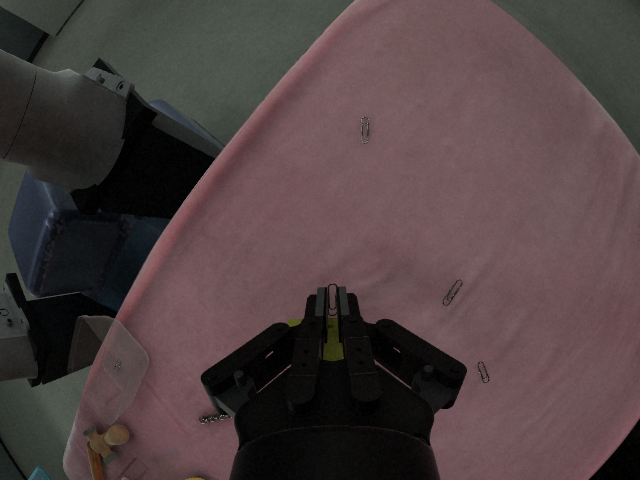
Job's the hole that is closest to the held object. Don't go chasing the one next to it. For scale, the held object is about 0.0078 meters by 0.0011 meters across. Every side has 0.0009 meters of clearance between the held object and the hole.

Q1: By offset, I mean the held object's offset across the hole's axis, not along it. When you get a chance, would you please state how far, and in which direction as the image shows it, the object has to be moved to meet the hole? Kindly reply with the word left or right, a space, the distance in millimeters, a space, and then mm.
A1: left 5.7 mm
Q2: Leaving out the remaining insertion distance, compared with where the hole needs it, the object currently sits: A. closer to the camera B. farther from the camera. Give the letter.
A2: B
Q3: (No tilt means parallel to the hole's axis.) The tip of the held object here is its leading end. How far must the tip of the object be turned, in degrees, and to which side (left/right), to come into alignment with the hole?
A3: 5 degrees, right
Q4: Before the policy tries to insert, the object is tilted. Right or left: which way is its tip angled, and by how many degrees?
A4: Left, 5 degrees
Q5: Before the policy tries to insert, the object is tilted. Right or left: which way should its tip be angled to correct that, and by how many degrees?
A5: Right, 5 degrees
